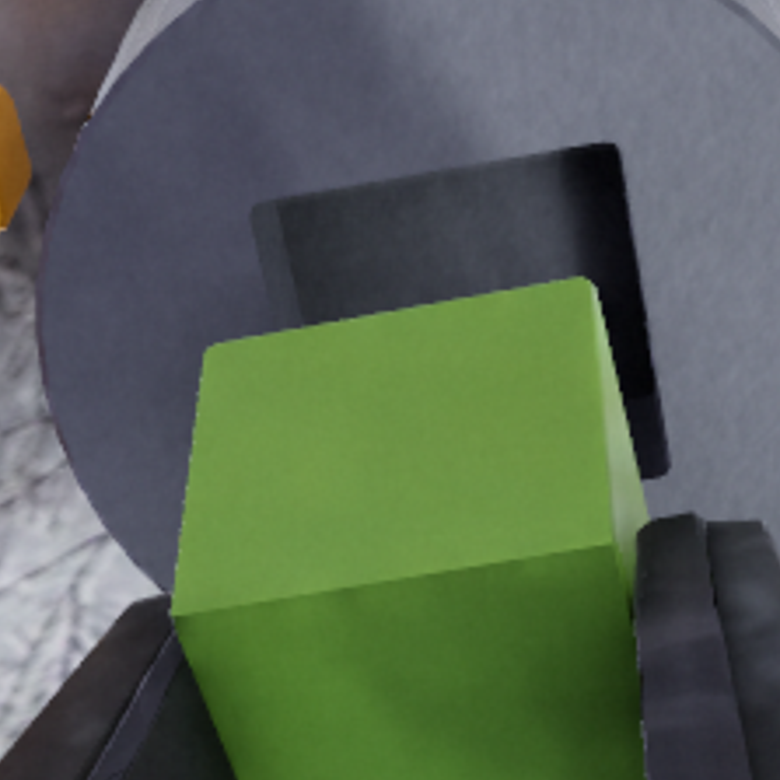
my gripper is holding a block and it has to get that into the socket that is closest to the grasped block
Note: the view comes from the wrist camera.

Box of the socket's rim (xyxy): [246, 139, 672, 532]
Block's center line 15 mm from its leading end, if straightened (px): (437, 565)
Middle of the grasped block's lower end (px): (438, 455)
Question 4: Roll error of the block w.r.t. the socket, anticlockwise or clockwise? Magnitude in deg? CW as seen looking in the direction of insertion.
Anticlockwise, 2°
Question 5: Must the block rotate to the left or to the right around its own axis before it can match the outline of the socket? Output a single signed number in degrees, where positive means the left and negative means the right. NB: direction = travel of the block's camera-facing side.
-2
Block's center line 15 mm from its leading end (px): (438, 615)
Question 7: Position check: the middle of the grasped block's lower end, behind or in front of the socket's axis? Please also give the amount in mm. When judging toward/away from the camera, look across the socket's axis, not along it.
In front, 2 mm
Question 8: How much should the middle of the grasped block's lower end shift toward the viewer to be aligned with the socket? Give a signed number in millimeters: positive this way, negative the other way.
-2
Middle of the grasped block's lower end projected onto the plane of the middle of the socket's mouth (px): (440, 317)
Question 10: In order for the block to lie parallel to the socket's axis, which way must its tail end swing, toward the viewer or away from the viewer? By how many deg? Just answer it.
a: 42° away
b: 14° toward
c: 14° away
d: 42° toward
b
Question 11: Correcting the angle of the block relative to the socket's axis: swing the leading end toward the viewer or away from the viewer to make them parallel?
Away
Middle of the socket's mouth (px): (464, 343)
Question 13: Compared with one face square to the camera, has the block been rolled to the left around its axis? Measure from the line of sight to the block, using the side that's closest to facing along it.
Yes
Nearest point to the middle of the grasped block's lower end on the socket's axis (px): (466, 484)
